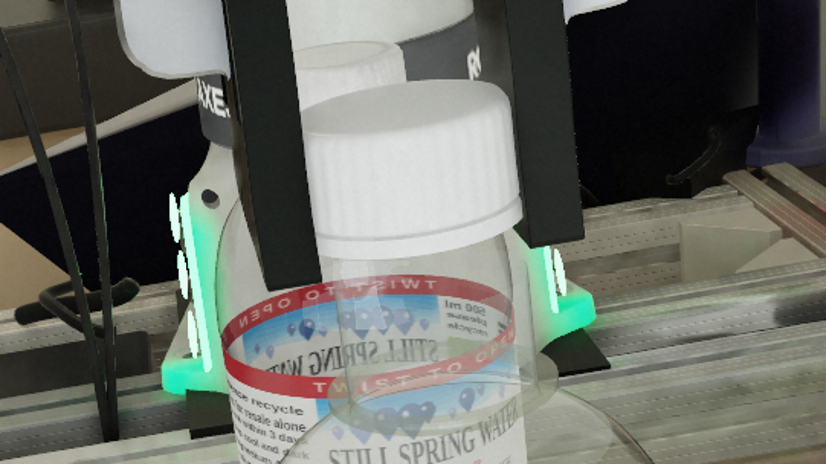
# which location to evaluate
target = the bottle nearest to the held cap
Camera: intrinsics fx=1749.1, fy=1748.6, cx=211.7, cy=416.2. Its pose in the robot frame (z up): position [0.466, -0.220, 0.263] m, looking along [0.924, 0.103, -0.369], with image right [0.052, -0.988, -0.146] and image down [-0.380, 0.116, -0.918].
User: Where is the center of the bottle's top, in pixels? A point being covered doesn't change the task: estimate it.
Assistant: [441, 379]

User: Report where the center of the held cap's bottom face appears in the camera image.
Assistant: [409, 222]

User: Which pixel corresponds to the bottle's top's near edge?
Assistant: [446, 423]

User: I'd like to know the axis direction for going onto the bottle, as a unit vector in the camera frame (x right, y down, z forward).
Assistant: [0.15, 0.92, 0.37]

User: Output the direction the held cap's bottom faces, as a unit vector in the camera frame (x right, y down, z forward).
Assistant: [0.15, 0.91, 0.37]

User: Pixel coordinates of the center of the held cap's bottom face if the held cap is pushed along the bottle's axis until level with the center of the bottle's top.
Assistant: [427, 382]

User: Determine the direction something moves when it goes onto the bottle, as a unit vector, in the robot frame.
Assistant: [0.00, 0.00, -1.00]

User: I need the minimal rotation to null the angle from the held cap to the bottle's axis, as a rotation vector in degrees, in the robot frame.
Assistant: [0, 0, 0]

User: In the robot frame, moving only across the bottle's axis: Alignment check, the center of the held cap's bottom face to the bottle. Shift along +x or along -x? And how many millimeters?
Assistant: 0.6 mm +x

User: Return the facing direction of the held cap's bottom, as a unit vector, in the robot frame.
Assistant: [0.01, -0.01, -1.00]

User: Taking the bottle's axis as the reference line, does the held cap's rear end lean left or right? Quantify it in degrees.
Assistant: 0.5° left

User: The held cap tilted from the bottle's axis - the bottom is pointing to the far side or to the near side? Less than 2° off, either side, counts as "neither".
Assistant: neither

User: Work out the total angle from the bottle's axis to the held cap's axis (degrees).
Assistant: 0.6
